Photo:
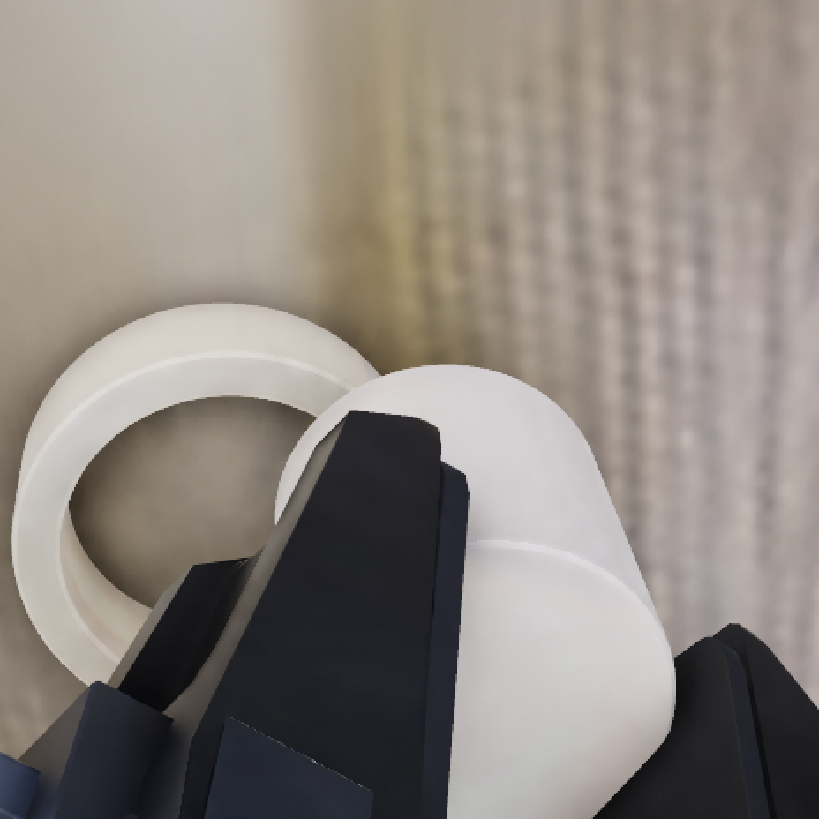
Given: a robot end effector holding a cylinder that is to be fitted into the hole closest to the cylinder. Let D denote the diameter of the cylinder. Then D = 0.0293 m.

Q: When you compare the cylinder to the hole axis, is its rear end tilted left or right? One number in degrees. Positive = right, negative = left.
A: -4
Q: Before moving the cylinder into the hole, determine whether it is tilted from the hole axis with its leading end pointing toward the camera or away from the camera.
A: toward
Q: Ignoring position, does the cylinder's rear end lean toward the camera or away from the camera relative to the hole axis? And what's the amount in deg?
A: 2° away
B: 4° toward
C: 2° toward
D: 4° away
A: A
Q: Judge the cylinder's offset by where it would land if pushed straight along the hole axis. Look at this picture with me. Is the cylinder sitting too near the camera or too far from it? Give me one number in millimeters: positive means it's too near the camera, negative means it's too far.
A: +6.7 mm
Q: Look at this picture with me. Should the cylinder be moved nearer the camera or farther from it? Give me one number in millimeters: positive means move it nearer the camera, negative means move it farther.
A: -6.7 mm
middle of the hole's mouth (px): [229, 552]
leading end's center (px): [439, 514]
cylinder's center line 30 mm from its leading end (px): [479, 710]
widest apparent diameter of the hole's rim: 336 px
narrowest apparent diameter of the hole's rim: 295 px
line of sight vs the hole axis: 27°
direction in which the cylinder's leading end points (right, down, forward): [-0.10, -0.48, 0.87]
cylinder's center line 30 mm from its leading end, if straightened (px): [507, 695]
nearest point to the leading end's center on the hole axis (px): [238, 628]
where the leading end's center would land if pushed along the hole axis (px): [414, 447]
